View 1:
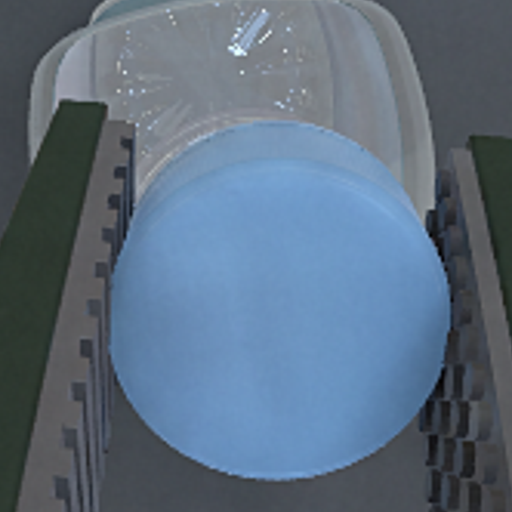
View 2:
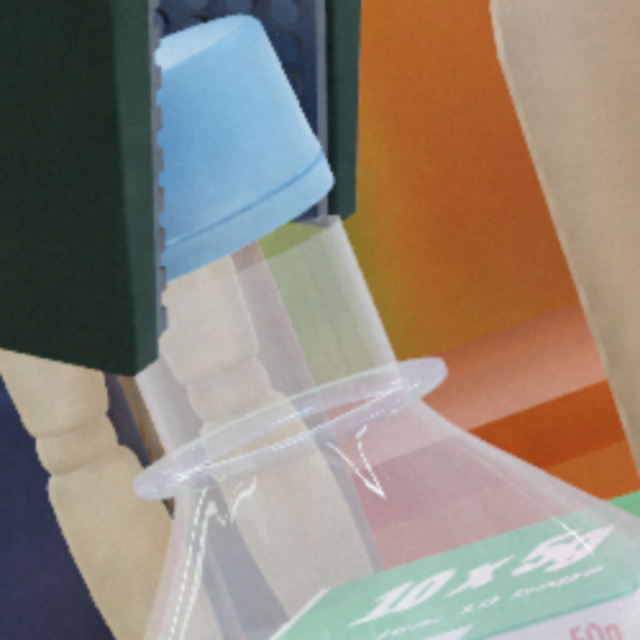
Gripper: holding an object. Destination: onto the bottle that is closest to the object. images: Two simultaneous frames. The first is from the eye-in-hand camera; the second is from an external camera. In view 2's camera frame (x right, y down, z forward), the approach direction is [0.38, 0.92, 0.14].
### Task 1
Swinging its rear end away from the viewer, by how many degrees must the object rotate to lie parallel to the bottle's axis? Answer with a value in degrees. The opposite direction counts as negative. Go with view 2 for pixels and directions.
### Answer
3
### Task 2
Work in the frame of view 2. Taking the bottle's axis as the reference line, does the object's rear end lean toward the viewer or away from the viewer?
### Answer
toward
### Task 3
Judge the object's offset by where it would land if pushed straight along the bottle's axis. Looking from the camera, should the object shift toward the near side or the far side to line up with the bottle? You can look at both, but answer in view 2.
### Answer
Near side
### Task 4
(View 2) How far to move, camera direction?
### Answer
2.9 mm toward the camera.
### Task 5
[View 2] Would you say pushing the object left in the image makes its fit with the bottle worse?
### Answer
Yes
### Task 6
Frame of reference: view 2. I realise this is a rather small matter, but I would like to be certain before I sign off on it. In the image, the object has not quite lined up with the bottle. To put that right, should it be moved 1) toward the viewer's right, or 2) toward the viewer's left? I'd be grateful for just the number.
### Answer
1
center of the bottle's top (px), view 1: (248, 242)
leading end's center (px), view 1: (274, 267)
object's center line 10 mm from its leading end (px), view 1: (277, 299)
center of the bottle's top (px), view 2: (286, 420)
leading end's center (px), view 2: (192, 246)
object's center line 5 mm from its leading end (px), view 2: (171, 201)
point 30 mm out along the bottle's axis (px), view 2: (174, 143)
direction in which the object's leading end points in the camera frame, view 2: [0.42, 0.89, 0.18]
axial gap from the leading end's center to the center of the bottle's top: 19.5 mm
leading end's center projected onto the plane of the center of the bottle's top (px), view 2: (264, 424)
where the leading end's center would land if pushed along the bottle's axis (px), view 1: (259, 215)
